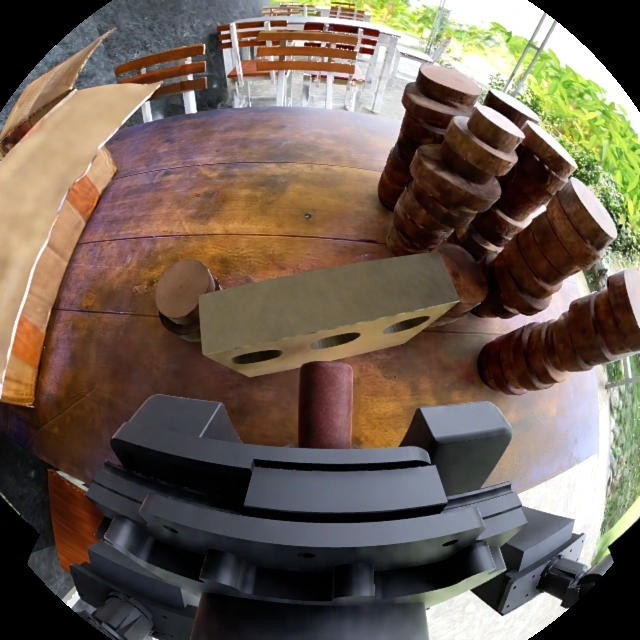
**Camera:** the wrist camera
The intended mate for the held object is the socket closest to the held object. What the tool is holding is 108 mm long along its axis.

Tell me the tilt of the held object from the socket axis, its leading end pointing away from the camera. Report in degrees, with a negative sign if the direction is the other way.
1

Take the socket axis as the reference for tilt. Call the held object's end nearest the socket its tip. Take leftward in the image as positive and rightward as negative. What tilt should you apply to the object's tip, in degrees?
14°

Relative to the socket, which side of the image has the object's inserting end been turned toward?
Right

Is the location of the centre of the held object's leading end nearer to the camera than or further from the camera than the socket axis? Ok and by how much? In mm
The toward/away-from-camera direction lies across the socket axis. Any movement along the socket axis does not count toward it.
Hard to tell from this view: probably between 12 mm nearer and 1 mm further. I'd look again from closer, or from another side.
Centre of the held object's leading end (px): [325, 363]
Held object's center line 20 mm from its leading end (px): [325, 396]
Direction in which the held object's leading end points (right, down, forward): [0.02, -0.95, 0.31]
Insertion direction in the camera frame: [-0.22, -0.93, 0.30]
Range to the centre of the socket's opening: 17.0 cm
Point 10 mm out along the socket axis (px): [338, 356]
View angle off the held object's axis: 81 degrees
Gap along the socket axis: 14 mm
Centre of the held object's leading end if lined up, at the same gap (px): [339, 362]
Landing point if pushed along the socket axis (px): [320, 341]
